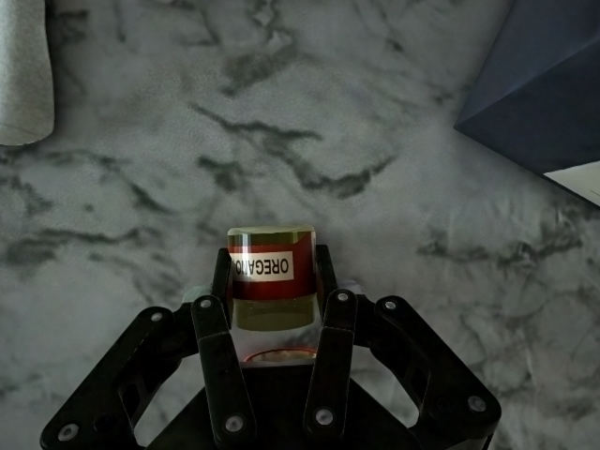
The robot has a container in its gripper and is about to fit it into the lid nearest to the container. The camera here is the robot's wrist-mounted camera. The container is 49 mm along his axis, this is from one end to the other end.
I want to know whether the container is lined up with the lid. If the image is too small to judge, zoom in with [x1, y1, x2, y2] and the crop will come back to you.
[110, 160, 370, 420]
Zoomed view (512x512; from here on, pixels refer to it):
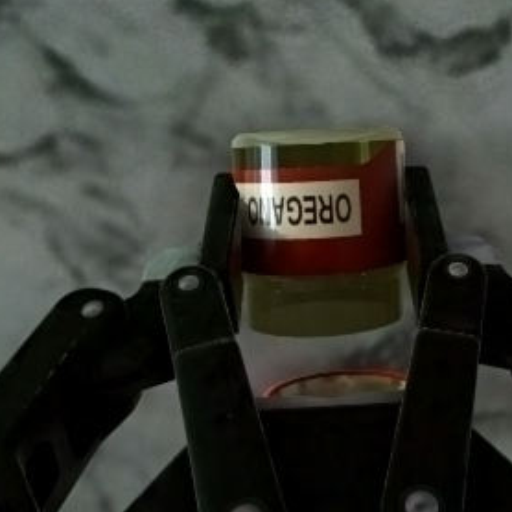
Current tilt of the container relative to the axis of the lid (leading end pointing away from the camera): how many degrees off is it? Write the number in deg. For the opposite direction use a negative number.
2
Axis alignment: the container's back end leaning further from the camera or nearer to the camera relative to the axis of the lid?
nearer
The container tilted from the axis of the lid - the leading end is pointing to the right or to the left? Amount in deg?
1° right
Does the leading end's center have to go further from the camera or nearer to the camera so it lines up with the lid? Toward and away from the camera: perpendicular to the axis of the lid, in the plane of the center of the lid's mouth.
further
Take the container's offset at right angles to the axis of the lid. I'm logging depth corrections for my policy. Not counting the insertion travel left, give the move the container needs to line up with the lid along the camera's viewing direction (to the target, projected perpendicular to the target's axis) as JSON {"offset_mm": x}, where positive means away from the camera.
{"offset_mm": 3.3}
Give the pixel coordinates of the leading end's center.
[326, 317]
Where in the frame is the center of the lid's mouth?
[345, 392]
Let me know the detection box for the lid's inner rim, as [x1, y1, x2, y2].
[267, 370, 422, 418]
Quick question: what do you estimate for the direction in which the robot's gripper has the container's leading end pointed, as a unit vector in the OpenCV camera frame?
[0.05, 1.00, -0.01]
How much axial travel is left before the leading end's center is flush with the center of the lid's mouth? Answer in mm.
20.4 mm
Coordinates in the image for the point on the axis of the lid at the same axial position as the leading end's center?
[342, 314]
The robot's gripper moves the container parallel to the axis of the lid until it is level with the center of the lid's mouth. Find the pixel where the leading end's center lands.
[328, 397]
